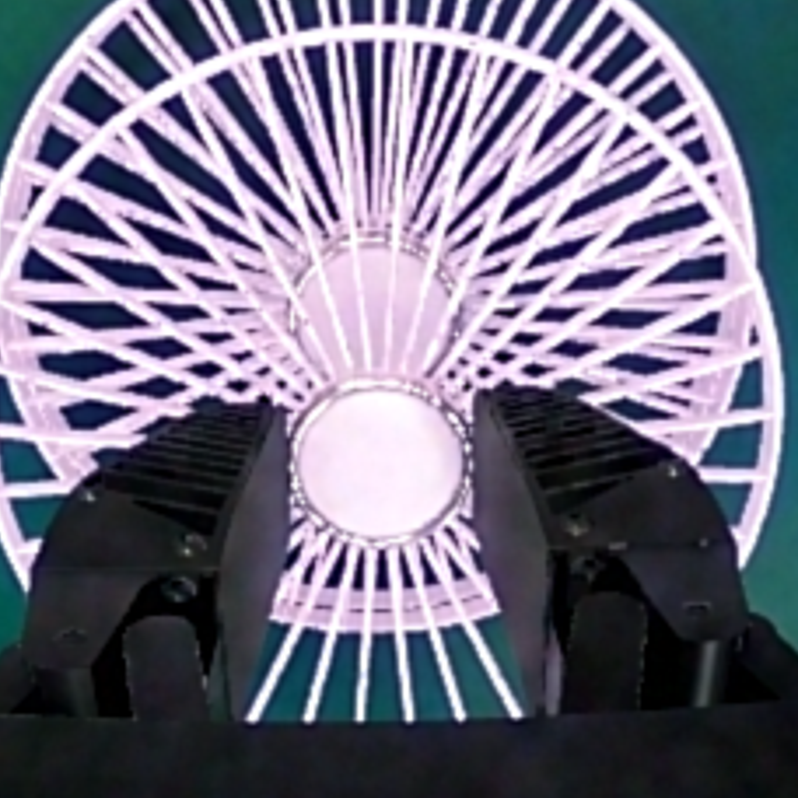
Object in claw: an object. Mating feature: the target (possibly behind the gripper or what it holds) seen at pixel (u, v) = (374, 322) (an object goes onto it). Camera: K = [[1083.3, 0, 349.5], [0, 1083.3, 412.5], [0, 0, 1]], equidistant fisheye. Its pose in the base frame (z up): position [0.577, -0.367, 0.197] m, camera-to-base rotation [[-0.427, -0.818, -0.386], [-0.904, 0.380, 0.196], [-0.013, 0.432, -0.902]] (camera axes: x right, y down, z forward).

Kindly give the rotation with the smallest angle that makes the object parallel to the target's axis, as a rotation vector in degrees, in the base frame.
[-2, -5, 0]
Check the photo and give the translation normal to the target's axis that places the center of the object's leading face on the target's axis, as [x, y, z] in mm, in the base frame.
[17.5, -7.1, 0.0]
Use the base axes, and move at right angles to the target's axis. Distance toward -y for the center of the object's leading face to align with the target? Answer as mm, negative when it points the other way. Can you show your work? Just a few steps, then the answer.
Move to the right ≈ -0.5 mm, along [-0.40, -0.92, 0.00]
Move away from the viewer ≈ -18.8 mm, along [-0.92, 0.40, 0.00]
y: -0.5 × -0.92 + -18.8 × 0.4 = -7.1 mm
Final answer: 7.1
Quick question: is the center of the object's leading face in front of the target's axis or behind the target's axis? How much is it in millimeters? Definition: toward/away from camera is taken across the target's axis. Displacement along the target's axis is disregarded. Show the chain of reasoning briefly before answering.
Leading end at [379, 439], target at [374, 322]
Gap along the axis ≈ 7.9 mm
Pushed straight on, it lands at [379, 419]
Its miss has a component of 97.4 px away from the viewer
Scale that way ≈ 5.17 px/mm
Offset = 97.4 / 5.17 = 18.8 mm
Final answer: Behind, 18.8 mm
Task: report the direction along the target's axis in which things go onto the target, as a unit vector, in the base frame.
[0.00, 0.00, -1.00]
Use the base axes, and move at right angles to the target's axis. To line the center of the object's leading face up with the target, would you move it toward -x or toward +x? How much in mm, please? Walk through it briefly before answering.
Move to the right ≈ -0.5 mm, along [-0.40, -0.92, 0.00]
Move away from the viewer ≈ -18.8 mm, along [-0.92, 0.40, 0.00]
x: -0.5 × -0.4 + -18.8 × -0.92 = 17.5 mm
Final answer: +x, 17.5 mm
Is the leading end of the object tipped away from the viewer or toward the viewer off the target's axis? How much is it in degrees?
Away, 5°
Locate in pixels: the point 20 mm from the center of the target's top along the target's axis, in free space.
[375, 367]
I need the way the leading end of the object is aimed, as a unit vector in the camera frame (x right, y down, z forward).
[0.02, -0.35, 0.94]
